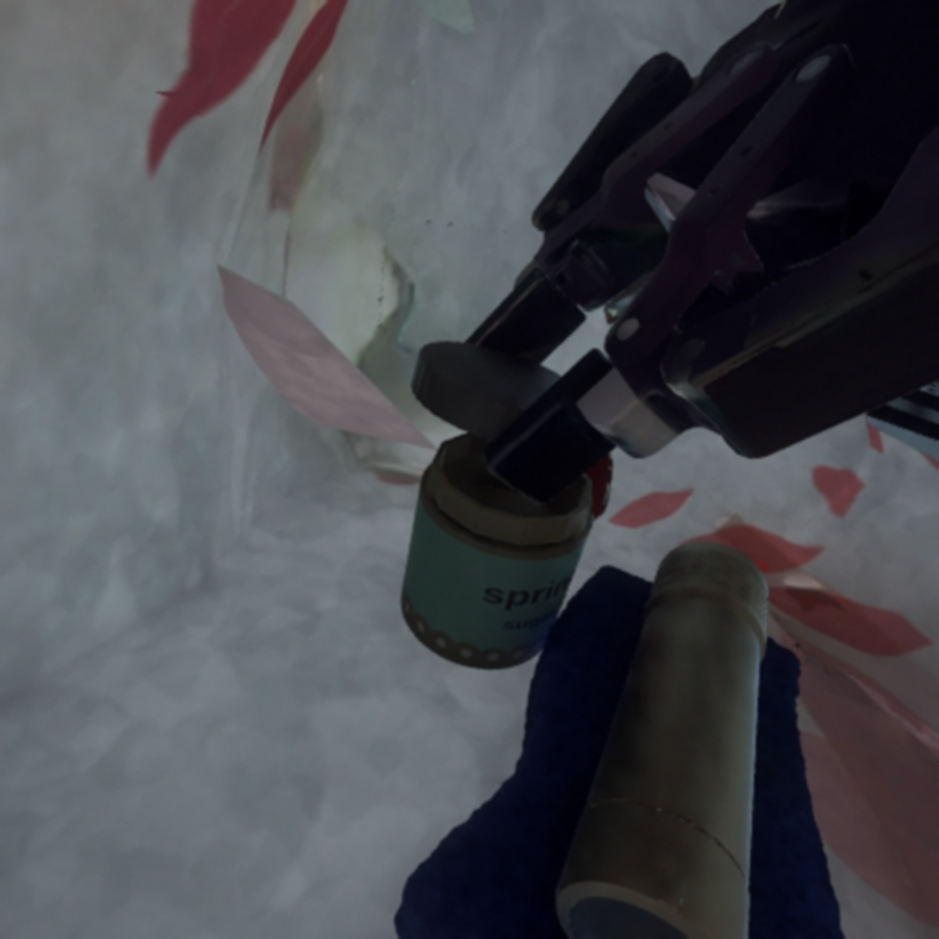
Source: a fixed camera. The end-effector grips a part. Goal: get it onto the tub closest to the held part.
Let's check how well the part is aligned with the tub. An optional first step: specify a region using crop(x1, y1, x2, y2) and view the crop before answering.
crop(330, 320, 640, 630)
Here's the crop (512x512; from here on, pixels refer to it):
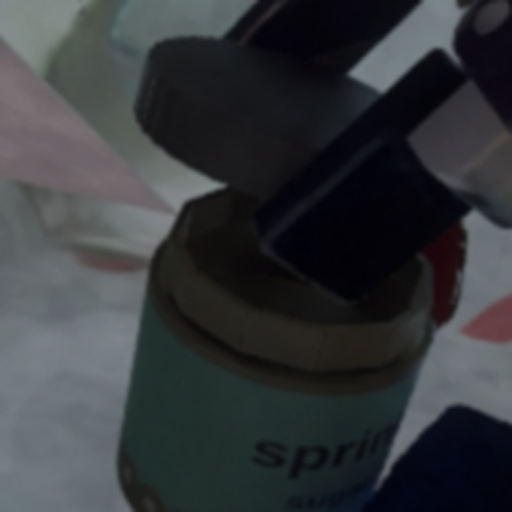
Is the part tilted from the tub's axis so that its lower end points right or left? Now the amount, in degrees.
5 degrees left
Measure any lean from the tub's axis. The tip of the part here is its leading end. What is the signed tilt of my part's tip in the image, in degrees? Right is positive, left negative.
-5°
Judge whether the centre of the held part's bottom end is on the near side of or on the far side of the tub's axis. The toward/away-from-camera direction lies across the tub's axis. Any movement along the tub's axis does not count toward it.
far side
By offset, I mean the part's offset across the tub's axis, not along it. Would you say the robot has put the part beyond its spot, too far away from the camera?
Yes
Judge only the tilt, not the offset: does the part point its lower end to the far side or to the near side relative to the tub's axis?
near side
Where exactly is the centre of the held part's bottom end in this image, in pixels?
(272, 144)
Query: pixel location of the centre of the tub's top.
(303, 249)
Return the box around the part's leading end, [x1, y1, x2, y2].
[133, 85, 407, 215]
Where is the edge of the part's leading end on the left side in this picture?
(137, 99)
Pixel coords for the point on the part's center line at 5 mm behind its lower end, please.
(281, 117)
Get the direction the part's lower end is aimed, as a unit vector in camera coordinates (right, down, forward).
[-0.28, 0.85, 0.45]
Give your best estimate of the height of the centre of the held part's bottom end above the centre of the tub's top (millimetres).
7.9
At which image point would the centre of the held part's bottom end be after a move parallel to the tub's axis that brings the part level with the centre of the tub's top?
(263, 184)
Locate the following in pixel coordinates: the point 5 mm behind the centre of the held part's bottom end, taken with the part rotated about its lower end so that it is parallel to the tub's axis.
(278, 117)
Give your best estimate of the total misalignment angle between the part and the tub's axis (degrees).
7
